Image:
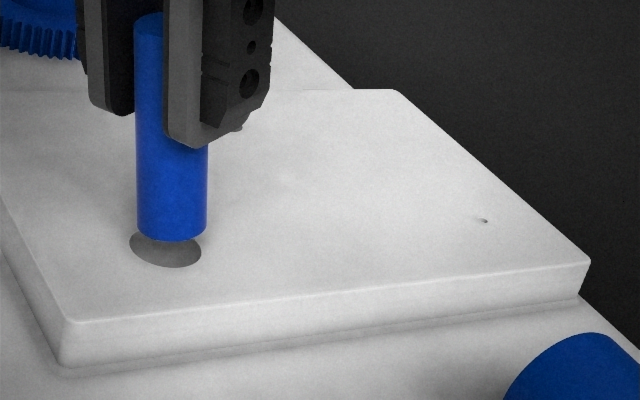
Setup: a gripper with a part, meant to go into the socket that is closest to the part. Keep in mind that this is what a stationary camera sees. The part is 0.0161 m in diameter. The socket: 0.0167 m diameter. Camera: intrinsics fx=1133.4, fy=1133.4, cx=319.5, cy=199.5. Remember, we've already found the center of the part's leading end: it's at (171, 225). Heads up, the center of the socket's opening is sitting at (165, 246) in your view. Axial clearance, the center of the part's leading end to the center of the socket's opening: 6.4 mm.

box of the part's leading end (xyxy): [136, 207, 206, 243]
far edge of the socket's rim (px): (169, 228)
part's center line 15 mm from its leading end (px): (171, 167)
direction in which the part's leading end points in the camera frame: [-0.07, 0.87, 0.50]
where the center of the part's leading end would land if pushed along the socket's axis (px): (167, 247)
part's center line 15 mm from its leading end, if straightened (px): (183, 169)
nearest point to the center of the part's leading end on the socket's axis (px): (170, 223)
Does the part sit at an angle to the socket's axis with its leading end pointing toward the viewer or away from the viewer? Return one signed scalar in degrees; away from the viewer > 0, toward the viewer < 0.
1
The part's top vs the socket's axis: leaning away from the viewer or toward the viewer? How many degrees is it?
1° toward
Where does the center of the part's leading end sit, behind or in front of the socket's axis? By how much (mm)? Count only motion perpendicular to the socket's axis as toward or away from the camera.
0.4 mm in front
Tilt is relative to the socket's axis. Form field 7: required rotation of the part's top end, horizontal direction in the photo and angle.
Right, 10°
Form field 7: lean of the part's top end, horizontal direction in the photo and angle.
Left, 10°
